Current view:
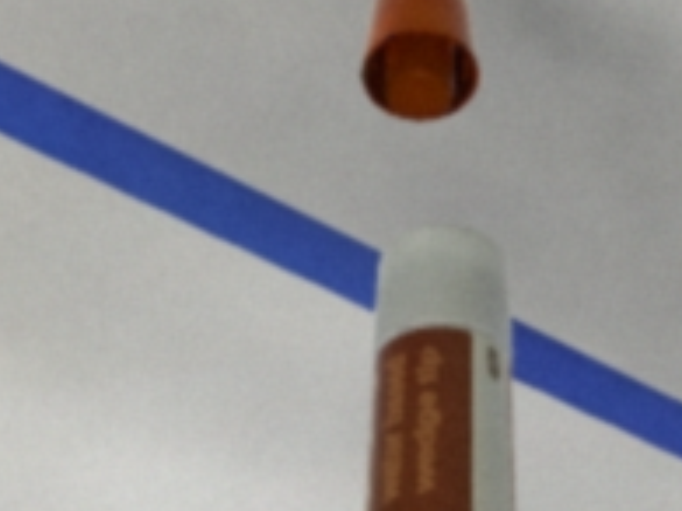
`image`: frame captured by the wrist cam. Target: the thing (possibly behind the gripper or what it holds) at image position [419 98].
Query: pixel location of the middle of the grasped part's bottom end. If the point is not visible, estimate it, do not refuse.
x=443, y=269
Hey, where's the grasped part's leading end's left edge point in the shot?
x=378, y=267
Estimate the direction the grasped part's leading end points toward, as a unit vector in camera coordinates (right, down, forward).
[0.04, -0.69, 0.72]
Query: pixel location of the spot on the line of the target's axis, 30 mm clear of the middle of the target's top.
x=416, y=241
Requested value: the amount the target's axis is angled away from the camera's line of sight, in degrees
40°
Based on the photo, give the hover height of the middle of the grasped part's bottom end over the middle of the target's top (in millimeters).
33.0 mm
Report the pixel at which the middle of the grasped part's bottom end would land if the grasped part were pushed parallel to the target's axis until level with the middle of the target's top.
x=443, y=109
